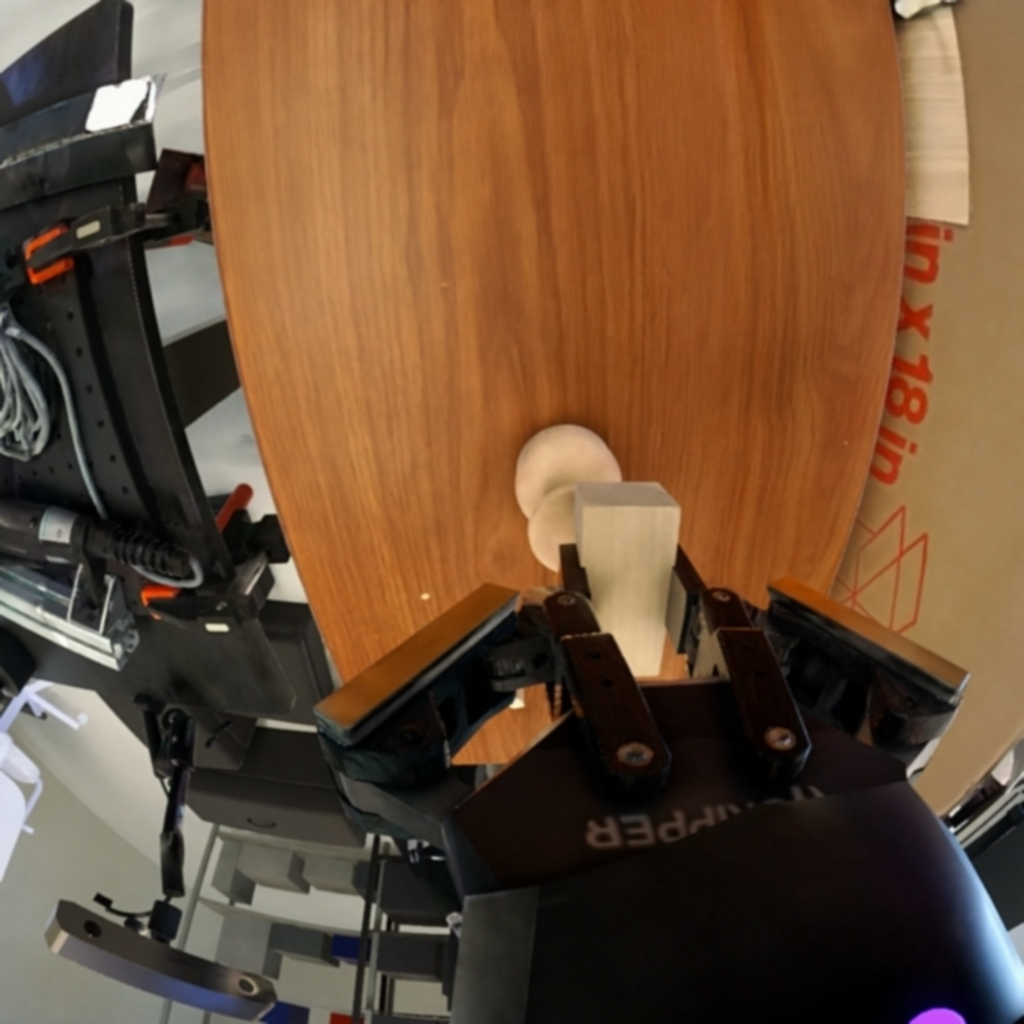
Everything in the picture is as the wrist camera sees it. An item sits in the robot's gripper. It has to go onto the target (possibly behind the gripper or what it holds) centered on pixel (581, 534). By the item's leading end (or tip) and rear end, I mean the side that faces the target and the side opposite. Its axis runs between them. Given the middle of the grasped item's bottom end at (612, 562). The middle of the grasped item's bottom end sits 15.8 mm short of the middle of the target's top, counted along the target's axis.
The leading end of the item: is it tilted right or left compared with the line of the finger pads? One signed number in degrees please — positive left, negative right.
0
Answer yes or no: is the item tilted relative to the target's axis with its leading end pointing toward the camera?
no
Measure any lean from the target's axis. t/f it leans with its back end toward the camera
true
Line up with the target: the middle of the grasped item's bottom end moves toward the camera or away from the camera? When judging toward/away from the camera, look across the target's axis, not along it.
toward
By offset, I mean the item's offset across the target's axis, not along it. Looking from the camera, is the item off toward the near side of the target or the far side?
Far side
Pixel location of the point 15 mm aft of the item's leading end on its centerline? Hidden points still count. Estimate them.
(618, 580)
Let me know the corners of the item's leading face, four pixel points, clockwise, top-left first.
(575, 480), (658, 481), (643, 632), (569, 633)
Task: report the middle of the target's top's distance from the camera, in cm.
19.2 cm
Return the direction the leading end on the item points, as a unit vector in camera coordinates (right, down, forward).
[0.05, -0.32, 0.95]
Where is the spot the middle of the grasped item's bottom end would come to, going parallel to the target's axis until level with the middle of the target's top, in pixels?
(604, 538)
